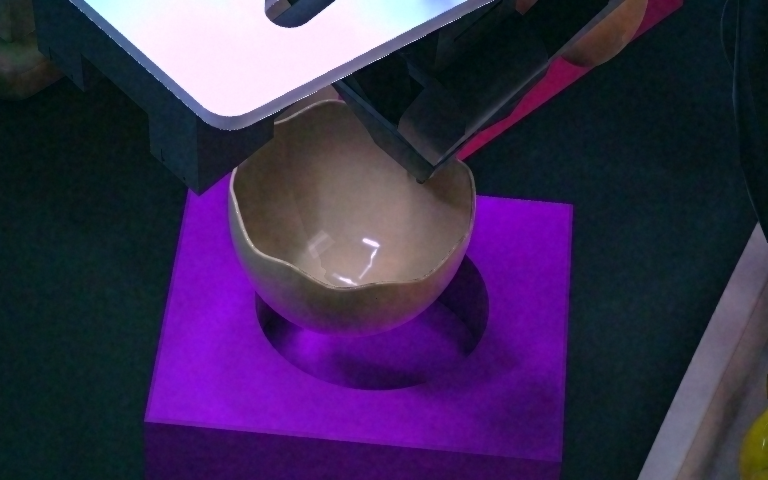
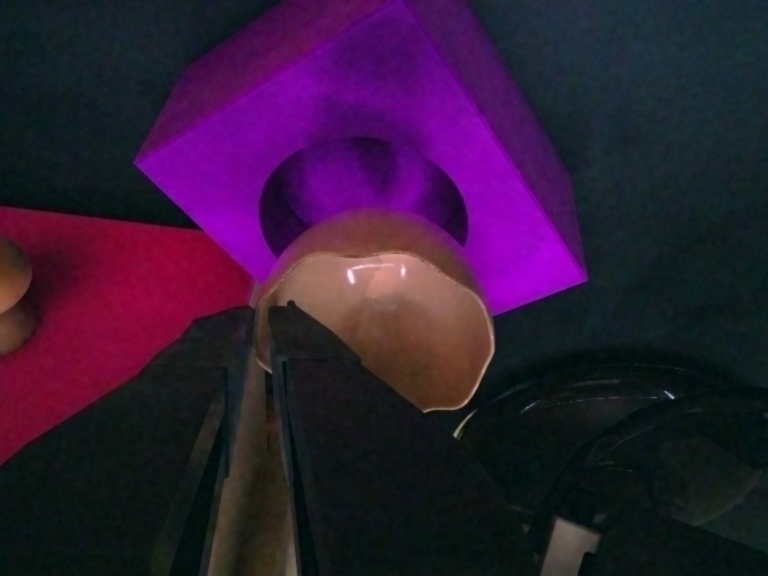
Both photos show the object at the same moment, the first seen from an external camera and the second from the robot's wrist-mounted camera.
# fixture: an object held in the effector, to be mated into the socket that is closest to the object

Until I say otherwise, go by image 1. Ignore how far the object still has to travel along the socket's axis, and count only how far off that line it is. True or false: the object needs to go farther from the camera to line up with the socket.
True
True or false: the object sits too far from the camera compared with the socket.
False
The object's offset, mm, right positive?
-6.6 mm
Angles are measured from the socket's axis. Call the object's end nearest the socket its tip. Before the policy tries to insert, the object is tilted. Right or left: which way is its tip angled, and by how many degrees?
Left, 4 degrees
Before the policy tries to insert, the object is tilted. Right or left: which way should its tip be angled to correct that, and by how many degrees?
Right, 4 degrees
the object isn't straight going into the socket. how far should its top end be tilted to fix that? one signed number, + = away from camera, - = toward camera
+3°
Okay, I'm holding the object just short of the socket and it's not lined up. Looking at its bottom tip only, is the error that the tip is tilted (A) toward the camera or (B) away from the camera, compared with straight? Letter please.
B
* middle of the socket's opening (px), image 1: (372, 300)
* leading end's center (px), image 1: (337, 293)
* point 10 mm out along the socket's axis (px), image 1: (374, 264)
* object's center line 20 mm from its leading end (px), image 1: (348, 225)
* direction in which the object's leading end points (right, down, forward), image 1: [-0.11, 0.65, 0.75]
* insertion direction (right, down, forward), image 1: [-0.05, 0.69, 0.72]
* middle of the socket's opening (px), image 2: (363, 226)
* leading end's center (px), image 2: (383, 251)
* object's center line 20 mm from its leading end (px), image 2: (376, 313)
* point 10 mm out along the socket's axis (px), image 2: (358, 258)
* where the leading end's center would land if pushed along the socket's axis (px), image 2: (384, 244)
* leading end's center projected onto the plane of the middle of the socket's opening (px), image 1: (337, 301)
